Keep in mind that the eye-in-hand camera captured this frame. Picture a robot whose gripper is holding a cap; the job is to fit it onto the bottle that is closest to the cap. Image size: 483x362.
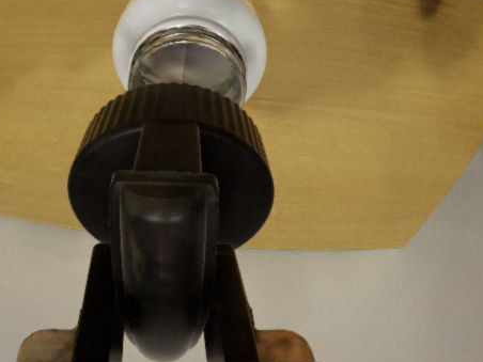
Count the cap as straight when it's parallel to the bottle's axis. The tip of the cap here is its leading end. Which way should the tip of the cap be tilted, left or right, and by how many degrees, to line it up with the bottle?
Right, 3 degrees
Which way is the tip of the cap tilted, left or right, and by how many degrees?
Left, 3 degrees
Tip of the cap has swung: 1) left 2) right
1
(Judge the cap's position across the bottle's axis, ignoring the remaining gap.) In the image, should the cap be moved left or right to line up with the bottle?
Right
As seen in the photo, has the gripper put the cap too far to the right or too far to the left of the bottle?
It has put it too far to the left.
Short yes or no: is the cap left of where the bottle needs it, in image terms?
Yes
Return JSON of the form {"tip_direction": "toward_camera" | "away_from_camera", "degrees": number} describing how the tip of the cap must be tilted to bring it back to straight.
{"tip_direction": "toward_camera", "degrees": 5}
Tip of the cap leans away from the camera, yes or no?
Yes
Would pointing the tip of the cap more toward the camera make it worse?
No
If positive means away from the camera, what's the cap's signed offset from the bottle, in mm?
-3.1 mm
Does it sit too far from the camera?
No.
